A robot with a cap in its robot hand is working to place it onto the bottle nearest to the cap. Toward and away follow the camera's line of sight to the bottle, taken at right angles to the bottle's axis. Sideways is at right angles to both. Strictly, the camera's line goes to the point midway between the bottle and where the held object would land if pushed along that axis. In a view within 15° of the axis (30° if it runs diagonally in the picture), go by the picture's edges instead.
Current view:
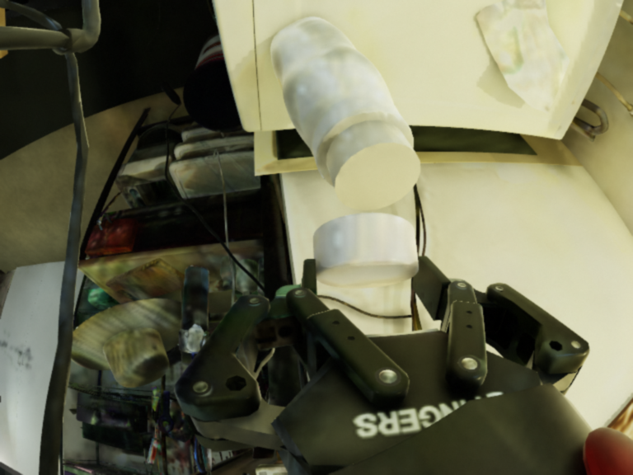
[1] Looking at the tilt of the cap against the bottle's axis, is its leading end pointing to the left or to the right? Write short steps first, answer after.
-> Leading end at [363, 235]
20 mm back along its center line: [366, 266]
If it were straight, that would be at [373, 262]
The difference has a component of 8.2 px to the left
At about 1.72 px/mm, that's 8.2 / 1.72 = 4.8 mm
Its rear end leans asin(4.8 / 20) = 14° that way, so its leading end points to the right
So: Right

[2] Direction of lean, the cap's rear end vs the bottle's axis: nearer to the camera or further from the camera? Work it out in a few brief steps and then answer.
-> Leading end at [363, 235]
20 mm back along its center line: [366, 266]
If it were straight, that would be at [373, 262]
The difference has a component of 2.3 px further from the camera
At about 0.8 px/mm, that's 2.3 / 0.8 = 2.9 mm
Its rear end leans asin(2.9 / 20) = 8° that way, so its leading end points nearer to the camera
So: Further

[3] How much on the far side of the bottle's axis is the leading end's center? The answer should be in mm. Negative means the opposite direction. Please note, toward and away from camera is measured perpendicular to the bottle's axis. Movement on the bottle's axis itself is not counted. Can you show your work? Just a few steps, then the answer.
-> Leading end at [363, 235], bottle at [379, 179]
Gap along the axis ≈ 22.0 mm
Pushed straight on, it lands at [354, 208]
Its miss has a component of 17.1 px further from the camera
Scale that way ≈ 1.04 px/mm
Offset = 17.1 / 1.04 = 16.4 mm
So: 16.4

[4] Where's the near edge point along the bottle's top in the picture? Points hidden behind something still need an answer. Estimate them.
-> [367, 146]

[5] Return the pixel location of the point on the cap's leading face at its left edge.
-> [316, 242]

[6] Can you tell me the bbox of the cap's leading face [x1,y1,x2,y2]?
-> [313, 211, 413, 252]

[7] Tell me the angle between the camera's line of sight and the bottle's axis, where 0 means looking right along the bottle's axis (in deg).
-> 48

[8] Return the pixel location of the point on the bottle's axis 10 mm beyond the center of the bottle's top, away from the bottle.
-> [385, 191]

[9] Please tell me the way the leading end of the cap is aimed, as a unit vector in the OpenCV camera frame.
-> [-0.01, -0.92, 0.39]
